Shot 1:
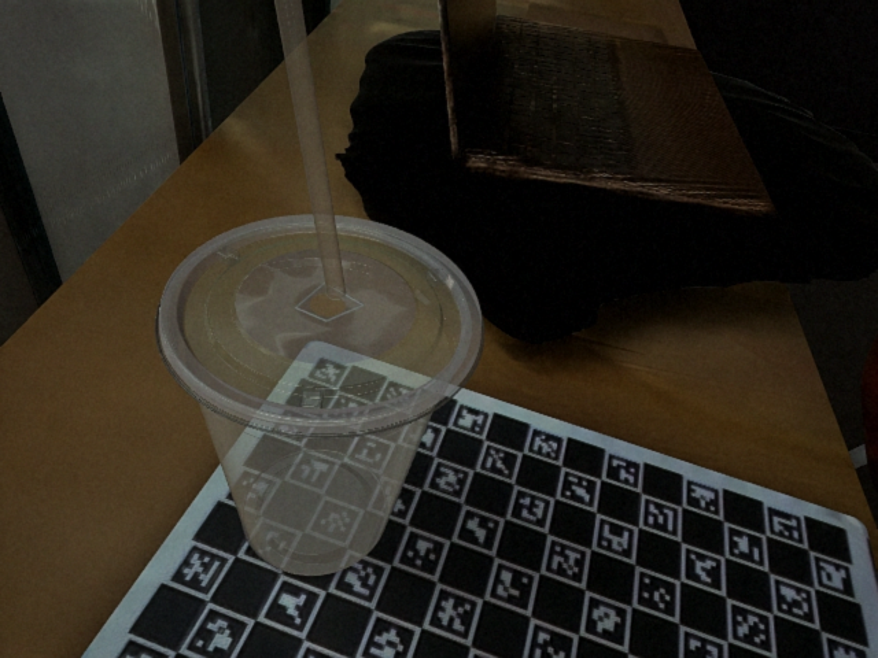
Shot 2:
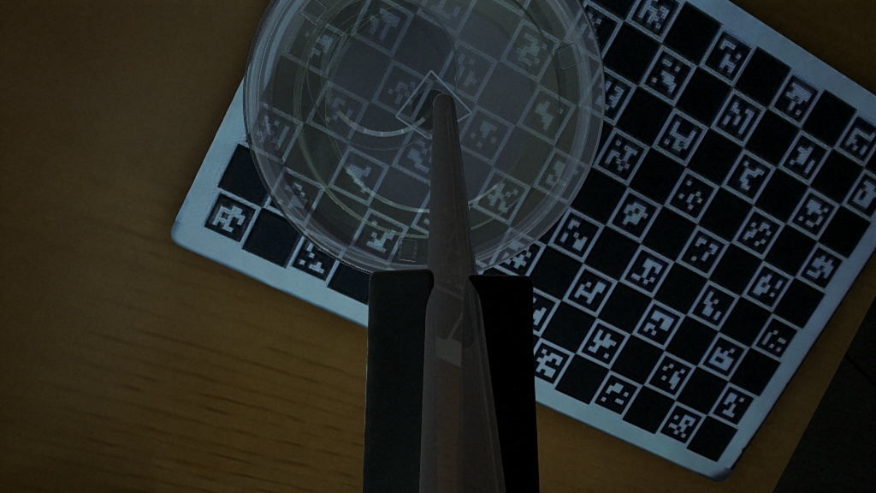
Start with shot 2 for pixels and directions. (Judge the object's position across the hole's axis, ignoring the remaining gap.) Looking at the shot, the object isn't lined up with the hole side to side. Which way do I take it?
Left
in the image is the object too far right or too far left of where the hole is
too far right
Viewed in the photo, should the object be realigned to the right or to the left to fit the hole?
Left
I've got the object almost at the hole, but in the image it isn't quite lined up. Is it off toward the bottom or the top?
top
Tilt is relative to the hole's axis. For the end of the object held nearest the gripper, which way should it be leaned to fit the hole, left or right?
right
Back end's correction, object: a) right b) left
a
